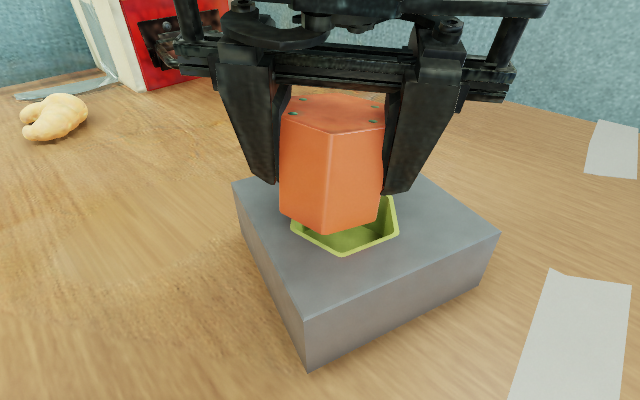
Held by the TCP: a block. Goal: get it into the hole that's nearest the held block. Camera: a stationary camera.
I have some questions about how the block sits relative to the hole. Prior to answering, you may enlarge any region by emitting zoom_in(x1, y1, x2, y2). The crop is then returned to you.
zoom_in(180, 40, 420, 280)
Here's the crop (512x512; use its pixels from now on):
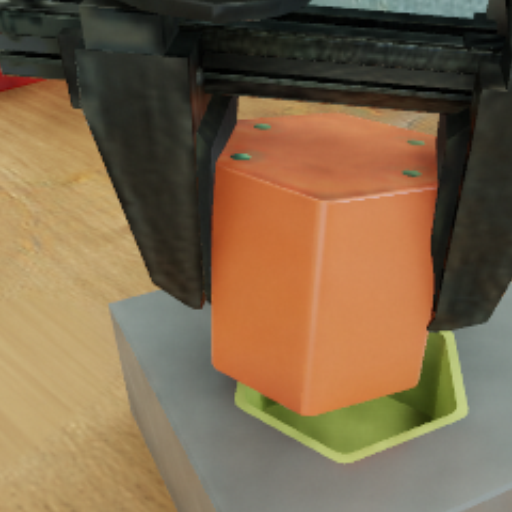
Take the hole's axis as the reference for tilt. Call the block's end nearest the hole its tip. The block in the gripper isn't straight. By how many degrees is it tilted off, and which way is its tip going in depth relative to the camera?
4°, tip toward the camera
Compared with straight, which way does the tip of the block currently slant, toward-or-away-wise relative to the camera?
Toward the camera
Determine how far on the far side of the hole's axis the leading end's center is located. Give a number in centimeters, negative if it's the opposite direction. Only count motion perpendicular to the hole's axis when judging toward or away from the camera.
+0.18
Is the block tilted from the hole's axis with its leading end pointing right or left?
left
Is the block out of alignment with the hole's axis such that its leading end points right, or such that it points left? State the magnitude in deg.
4 deg left
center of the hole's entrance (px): (348, 367)
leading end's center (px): (314, 345)
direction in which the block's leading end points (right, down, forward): [-0.06, 0.83, 0.55]
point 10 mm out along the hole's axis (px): (349, 327)
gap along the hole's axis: 0.41 cm
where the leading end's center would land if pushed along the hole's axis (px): (314, 361)
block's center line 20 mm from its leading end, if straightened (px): (315, 256)
